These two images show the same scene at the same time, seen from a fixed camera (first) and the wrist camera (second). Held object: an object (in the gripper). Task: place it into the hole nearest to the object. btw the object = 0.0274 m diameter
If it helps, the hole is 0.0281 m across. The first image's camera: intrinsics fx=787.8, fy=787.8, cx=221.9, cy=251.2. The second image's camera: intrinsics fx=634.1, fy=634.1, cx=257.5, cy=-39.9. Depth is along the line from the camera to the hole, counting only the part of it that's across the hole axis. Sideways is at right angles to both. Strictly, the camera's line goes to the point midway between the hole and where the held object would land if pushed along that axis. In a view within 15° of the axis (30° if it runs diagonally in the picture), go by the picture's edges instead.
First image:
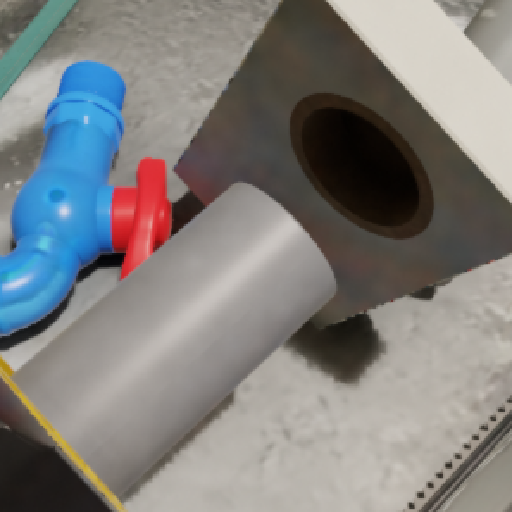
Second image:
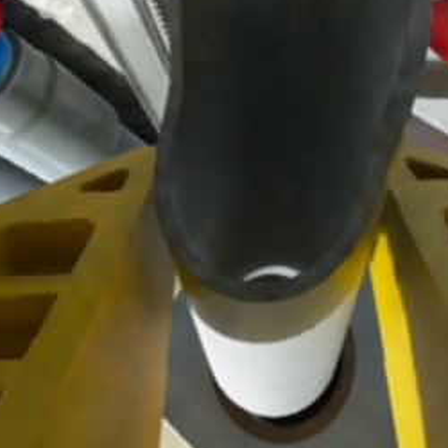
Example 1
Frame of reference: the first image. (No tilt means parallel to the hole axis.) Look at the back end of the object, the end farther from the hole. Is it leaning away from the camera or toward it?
Away
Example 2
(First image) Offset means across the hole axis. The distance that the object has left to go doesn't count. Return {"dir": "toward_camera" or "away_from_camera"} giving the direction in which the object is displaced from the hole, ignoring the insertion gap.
{"dir": "away_from_camera"}
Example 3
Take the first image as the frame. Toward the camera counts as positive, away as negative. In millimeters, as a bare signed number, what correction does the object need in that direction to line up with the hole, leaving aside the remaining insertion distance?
1.0
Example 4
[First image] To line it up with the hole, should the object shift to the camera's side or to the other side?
the camera's side
